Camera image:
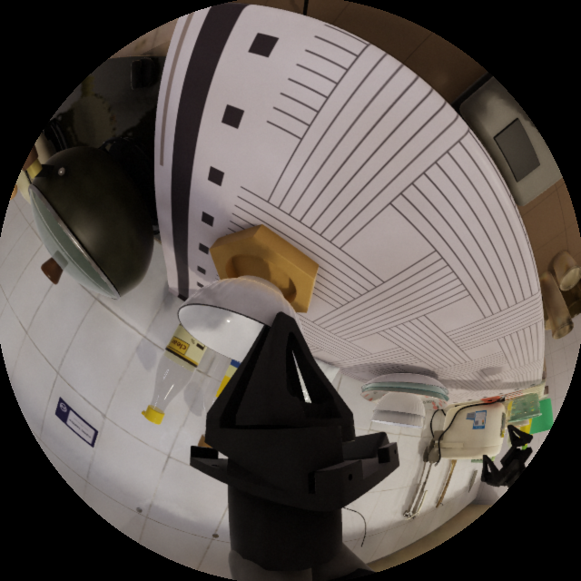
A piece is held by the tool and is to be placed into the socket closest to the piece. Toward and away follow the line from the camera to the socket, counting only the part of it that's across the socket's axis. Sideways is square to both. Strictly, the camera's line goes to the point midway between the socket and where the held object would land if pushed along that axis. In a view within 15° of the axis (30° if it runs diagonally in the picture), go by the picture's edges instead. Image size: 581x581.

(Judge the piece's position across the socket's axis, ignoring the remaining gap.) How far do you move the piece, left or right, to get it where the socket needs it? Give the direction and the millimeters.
3.9 mm left
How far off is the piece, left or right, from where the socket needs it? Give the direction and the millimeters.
3.9 mm right
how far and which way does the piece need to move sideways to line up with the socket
3.9 mm left
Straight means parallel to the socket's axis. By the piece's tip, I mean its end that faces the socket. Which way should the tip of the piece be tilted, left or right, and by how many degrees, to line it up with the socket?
Right, 4 degrees
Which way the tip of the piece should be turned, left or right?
It should be turned to the right.
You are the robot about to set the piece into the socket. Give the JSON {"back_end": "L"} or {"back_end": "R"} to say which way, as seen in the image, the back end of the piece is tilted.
{"back_end": "R"}
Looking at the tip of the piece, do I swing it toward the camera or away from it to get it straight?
Toward
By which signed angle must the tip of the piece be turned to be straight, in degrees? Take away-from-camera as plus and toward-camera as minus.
-6°
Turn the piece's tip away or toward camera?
toward
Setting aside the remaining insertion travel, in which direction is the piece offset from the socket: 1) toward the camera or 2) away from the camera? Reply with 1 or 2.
1
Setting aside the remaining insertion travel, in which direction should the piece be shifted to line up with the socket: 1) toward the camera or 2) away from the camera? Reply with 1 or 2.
2
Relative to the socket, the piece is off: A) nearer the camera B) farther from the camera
A
